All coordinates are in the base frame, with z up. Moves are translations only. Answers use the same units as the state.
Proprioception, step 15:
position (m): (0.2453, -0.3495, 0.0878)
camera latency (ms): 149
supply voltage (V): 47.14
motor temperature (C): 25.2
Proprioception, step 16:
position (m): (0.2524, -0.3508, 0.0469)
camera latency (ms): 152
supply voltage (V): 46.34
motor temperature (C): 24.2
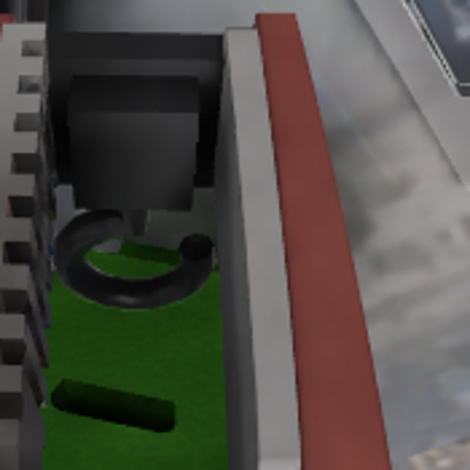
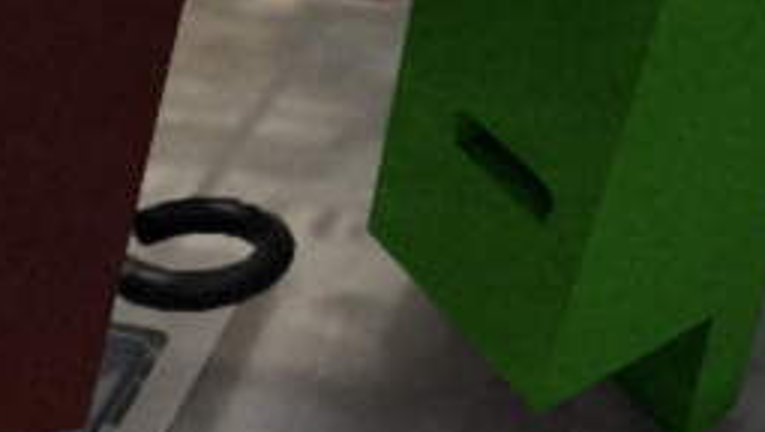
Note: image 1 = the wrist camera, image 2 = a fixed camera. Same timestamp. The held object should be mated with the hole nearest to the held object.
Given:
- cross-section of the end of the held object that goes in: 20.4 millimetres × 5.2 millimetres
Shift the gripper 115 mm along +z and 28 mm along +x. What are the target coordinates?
(0.2804, -0.3508, 0.1619)

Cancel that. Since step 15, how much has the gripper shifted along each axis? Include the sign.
(0.0071, -0.0013, -0.0409)
